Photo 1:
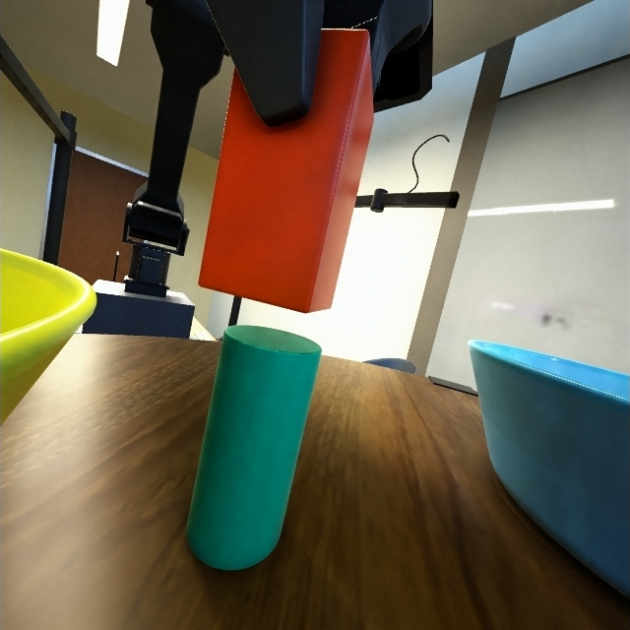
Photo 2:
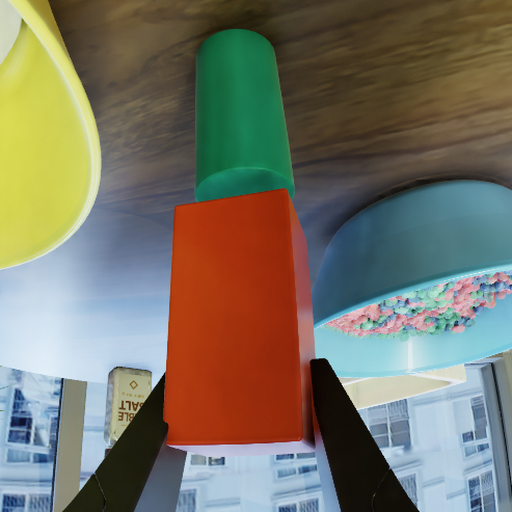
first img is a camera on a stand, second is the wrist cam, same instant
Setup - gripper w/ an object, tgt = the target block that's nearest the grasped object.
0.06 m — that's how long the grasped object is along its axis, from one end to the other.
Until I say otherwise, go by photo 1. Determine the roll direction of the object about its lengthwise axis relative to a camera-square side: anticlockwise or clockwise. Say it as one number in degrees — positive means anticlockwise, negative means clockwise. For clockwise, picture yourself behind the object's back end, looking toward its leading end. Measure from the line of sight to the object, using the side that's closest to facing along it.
-21.1
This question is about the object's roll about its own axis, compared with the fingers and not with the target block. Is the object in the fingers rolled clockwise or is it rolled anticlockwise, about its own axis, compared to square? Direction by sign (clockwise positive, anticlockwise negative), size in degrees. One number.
-9.7
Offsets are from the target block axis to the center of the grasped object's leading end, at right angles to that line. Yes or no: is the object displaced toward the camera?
No
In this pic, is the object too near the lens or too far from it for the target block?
Too far
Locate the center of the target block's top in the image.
(275, 337)
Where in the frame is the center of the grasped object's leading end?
(273, 299)
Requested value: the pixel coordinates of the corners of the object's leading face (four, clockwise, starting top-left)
(196, 286), (249, 289), (331, 309), (309, 315)
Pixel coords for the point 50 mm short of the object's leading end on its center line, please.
(311, 117)
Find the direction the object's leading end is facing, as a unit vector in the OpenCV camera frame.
[-0.22, 0.97, 0.11]
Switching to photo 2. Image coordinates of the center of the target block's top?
(244, 197)
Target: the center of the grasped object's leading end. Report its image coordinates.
(244, 223)
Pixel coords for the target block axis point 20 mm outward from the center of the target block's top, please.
(247, 260)
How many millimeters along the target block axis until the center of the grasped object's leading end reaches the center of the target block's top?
10.4 mm
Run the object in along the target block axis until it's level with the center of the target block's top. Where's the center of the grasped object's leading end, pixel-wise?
(243, 191)
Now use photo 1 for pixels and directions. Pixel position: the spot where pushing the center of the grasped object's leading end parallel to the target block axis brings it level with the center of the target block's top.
(265, 334)
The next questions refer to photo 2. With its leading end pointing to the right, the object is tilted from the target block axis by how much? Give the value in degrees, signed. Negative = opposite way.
0.5
